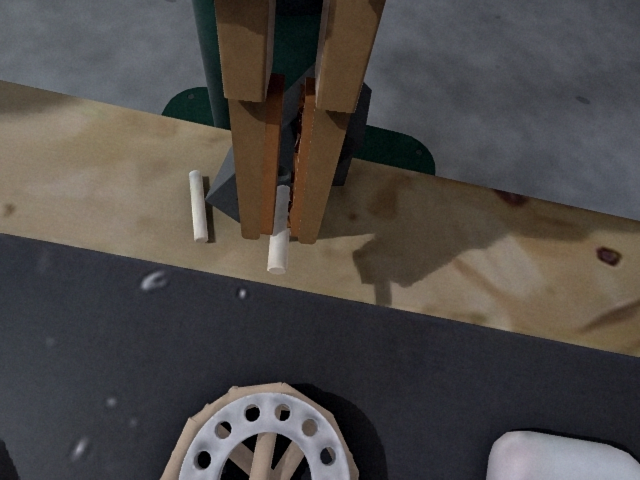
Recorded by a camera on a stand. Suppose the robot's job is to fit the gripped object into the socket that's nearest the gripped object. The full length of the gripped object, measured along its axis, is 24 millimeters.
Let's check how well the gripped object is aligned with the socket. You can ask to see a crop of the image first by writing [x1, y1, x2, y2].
[180, 130, 390, 340]
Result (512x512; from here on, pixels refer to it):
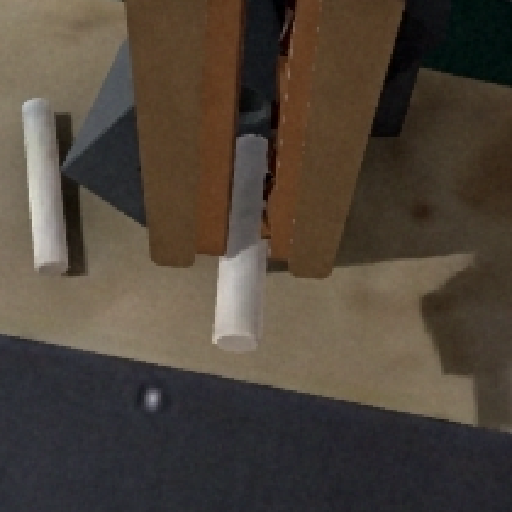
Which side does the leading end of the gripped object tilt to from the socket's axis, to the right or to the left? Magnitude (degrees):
left, 11°
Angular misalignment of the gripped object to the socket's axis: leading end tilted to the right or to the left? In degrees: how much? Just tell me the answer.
left, 11°
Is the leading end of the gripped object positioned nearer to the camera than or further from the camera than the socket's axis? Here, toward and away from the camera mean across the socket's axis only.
nearer
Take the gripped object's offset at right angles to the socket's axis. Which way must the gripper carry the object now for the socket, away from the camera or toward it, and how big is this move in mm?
Away from the camera, 3 mm.
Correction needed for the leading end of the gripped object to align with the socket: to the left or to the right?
left
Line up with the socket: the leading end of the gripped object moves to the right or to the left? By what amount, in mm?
left, 3 mm
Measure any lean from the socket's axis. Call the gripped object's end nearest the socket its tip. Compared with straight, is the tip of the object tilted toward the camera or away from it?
The tip is tilted 7° toward the camera.
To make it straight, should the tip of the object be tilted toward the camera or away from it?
The tip should be tilted 7° away from the camera.
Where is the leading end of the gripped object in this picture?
(251, 146)
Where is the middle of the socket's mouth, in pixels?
(240, 105)
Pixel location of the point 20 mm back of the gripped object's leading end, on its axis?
(239, 311)
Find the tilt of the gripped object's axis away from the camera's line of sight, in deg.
55°
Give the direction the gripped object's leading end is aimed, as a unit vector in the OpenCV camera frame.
[0.02, -0.88, 0.48]
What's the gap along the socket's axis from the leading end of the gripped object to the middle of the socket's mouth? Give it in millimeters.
9 mm
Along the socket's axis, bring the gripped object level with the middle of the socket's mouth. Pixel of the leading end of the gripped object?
(269, 92)
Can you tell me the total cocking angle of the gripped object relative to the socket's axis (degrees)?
13°
